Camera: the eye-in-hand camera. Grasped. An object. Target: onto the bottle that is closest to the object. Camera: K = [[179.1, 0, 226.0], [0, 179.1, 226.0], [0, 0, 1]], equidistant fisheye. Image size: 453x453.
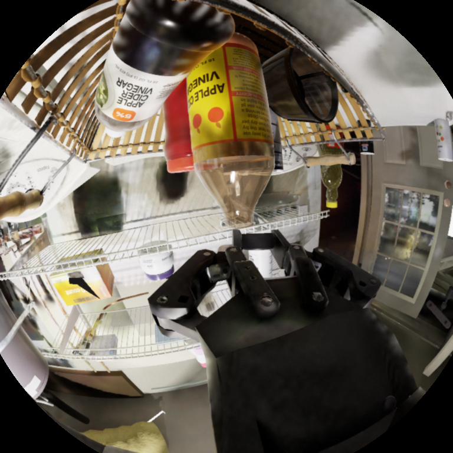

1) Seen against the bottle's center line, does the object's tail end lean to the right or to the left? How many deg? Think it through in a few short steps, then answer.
Leading end at (257, 233)
10 mm back along its center line: (257, 244)
If it were straight, that would be at (257, 244)
The difference has a component of 0.2 px to the left
At about 1.1 px/mm, that's 0.2 / 1.1 = 0.2 mm
Its tail end leans asin(0.2 / 10) = 1° that way, so its leading end points to the right
Answer: 1° left

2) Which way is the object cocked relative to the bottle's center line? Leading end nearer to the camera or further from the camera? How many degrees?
21° further

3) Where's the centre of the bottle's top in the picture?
(239, 224)

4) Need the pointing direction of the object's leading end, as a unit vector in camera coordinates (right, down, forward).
[-0.02, -1.00, 0.07]

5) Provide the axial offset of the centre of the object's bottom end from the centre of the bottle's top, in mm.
8.3

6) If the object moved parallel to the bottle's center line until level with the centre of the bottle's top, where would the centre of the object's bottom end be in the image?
(257, 224)
